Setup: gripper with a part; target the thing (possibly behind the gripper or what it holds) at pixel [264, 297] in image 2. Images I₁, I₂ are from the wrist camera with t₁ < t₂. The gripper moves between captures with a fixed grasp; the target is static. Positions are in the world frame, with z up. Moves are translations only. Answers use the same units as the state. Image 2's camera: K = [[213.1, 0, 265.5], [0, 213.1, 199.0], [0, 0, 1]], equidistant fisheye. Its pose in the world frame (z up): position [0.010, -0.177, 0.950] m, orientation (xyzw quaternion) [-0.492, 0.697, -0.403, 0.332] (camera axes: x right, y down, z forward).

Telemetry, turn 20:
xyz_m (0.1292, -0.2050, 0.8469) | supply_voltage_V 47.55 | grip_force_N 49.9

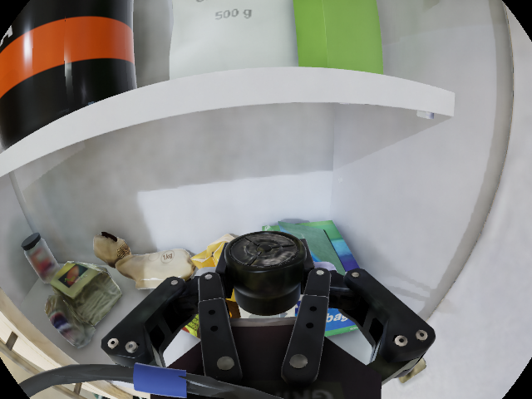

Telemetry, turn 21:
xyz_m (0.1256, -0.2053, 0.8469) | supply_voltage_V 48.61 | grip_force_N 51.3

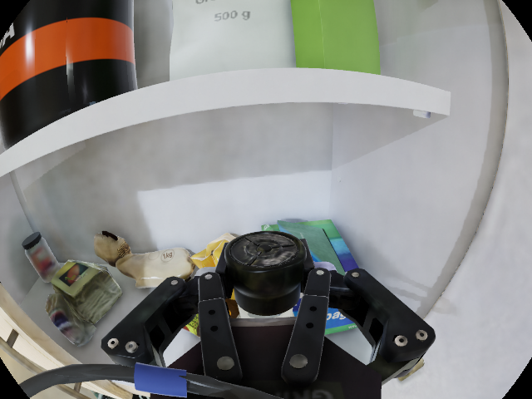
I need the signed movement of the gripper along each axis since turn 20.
(-0.0036, -0.0003, 0.0000)
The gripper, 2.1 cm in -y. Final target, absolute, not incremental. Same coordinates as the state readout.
(0.1256, -0.2263, 0.8469)
